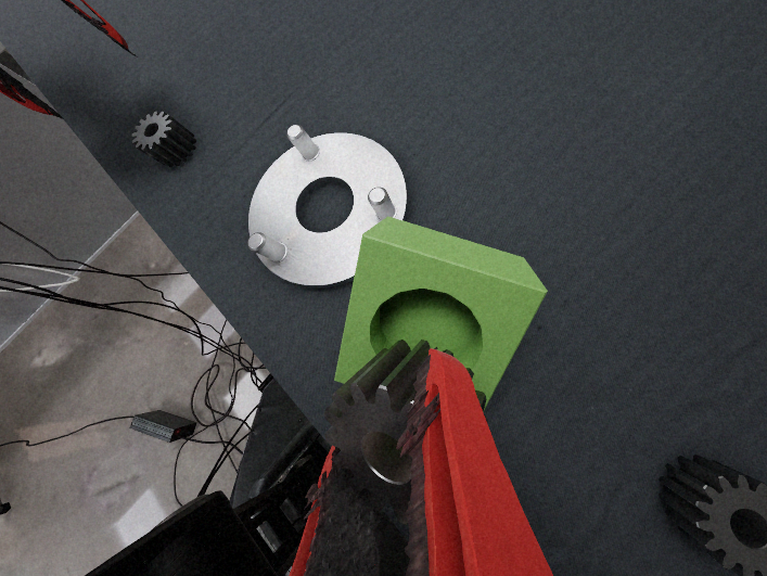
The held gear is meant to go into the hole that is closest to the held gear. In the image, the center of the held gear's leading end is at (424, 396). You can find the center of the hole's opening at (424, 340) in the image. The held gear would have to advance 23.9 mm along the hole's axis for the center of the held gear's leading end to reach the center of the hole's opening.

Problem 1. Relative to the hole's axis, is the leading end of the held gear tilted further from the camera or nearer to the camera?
further
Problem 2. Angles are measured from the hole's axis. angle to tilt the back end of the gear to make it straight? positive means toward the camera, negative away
-4°
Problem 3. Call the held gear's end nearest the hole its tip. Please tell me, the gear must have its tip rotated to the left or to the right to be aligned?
To the left.
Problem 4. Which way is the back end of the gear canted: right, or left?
It's canted left.
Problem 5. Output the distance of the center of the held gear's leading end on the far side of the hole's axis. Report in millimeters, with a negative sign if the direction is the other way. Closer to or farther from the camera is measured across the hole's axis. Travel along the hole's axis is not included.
5.0
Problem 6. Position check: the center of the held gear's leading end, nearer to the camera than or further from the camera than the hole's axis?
further
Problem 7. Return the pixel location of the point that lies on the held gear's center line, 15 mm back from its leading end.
(404, 428)
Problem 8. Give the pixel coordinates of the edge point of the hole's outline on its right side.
(481, 351)
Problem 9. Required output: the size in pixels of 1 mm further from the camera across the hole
2.0
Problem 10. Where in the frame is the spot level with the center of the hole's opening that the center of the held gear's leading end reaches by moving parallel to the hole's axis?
(431, 352)
